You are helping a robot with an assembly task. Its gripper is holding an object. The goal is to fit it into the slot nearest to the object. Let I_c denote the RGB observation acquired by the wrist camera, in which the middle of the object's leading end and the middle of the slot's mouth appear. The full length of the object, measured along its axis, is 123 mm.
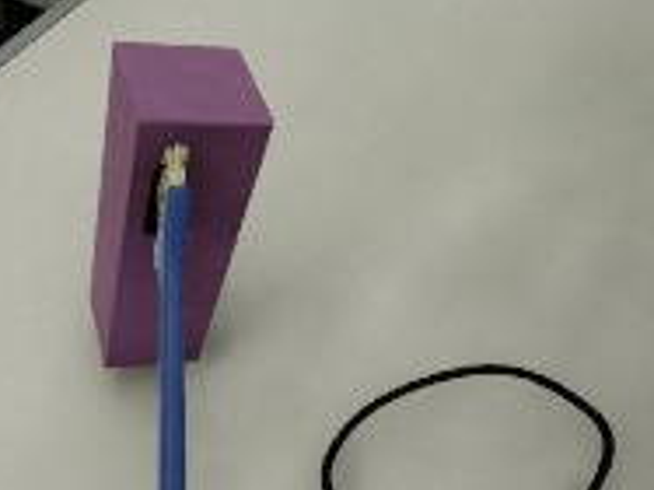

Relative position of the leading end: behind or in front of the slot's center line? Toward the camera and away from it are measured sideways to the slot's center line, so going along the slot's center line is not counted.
In front
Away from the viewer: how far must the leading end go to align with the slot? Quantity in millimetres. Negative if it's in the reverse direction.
7.9
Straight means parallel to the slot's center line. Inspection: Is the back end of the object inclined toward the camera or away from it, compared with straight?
The back end is inclined 4° toward the camera.
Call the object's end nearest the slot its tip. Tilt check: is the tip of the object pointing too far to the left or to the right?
right
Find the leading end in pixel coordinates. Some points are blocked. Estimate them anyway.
(171, 173)
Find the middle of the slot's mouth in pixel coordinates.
(163, 199)
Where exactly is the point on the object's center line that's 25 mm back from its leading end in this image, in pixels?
(171, 248)
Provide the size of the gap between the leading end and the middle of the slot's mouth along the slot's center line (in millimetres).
1.3
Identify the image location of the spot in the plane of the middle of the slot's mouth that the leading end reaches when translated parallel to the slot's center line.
(170, 170)
